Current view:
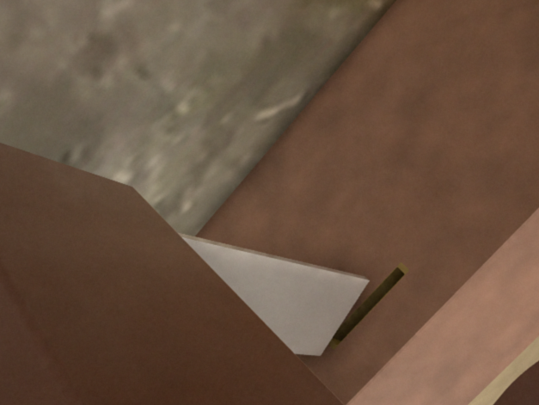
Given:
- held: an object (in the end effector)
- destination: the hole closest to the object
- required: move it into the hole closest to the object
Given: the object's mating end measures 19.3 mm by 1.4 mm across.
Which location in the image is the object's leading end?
(343, 317)

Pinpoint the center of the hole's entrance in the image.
(367, 306)

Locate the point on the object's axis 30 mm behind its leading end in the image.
(243, 298)

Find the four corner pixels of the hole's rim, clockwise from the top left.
(397, 266), (404, 274), (336, 345), (330, 337)

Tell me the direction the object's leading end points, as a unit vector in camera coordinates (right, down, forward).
[0.65, 0.21, 0.73]

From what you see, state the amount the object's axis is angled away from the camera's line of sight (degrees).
34 degrees

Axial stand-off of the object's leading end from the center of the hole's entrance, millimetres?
7.0 mm

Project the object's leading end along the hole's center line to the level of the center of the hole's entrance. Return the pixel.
(361, 325)

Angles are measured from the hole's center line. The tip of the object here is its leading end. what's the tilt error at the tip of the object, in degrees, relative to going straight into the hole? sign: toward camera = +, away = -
-3°

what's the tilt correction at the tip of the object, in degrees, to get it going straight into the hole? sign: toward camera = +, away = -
+3°

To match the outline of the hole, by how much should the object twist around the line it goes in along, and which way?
Clockwise, 6°.

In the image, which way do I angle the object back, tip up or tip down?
Tip down

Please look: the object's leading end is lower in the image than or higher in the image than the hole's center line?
lower

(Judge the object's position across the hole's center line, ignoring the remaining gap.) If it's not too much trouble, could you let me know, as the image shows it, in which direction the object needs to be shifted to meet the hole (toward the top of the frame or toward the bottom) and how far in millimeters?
Toward the top of the frame, 4.0 mm
